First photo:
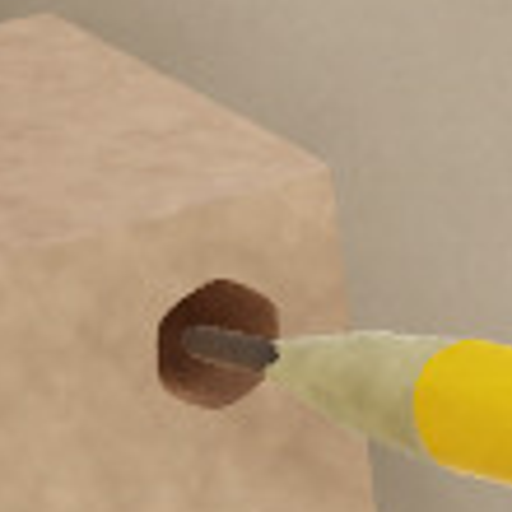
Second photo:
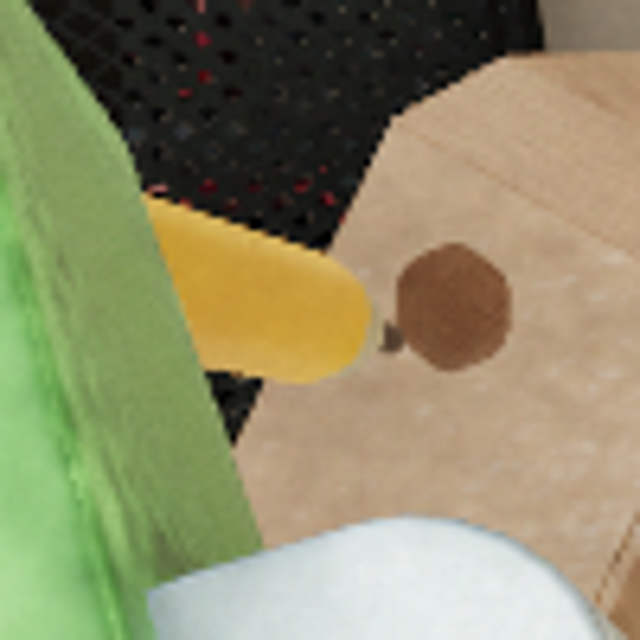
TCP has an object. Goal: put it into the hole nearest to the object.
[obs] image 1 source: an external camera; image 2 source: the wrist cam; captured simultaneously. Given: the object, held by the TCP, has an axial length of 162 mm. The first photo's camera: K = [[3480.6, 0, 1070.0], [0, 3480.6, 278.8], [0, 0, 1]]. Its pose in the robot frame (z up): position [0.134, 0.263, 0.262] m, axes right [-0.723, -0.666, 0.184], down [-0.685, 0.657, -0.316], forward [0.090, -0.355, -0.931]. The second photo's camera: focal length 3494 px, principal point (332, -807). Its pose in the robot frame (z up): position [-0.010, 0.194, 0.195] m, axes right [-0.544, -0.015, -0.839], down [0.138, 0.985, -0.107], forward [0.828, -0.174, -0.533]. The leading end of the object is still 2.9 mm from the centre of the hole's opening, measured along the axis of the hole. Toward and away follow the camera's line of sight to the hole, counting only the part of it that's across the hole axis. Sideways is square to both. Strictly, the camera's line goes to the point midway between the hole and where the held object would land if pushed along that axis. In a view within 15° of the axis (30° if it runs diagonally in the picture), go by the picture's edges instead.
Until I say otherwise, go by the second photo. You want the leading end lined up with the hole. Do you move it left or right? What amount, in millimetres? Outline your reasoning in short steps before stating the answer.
Leading end at (394, 339), hole at (452, 307)
Gap along the axis ≈ 2.9 mm
Pushed straight in, it lands at (403, 332)
Its miss has a component of 49.6 px left
Scale that way ≈ 14.85 px/mm
Offset = 49.6 / 14.85 = 3.3 mm
Final answer: Right, 3.3 mm
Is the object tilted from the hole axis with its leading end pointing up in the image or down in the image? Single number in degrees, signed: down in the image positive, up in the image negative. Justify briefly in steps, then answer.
Leading end at (394, 339)
50 mm back along its center line: (207, 291)
If it were straight, that would be at (194, 511)
The difference has a component of 215.4 px up in the image
At about 20.02 px/mm, that's 215.4 / 20.02 = 10.8 mm
Its back end leans asin(10.8 / 50) = 12° that way, so its leading end points down in the image
Final answer: 12
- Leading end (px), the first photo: (186, 338)
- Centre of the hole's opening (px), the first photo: (218, 344)
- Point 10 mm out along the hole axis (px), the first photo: (293, 394)
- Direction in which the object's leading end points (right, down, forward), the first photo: [-0.75, -0.13, 0.65]
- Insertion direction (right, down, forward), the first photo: [-0.61, -0.27, 0.74]
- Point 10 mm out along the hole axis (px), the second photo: (422, 334)
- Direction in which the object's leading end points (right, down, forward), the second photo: [0.21, 0.35, 0.91]
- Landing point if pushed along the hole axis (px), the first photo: (165, 324)
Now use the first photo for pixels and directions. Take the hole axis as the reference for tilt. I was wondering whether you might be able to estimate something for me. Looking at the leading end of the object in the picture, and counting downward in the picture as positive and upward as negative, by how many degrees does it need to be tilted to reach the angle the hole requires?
-12°
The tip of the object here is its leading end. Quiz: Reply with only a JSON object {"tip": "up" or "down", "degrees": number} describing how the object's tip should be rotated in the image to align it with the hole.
{"tip": "up", "degrees": 12}
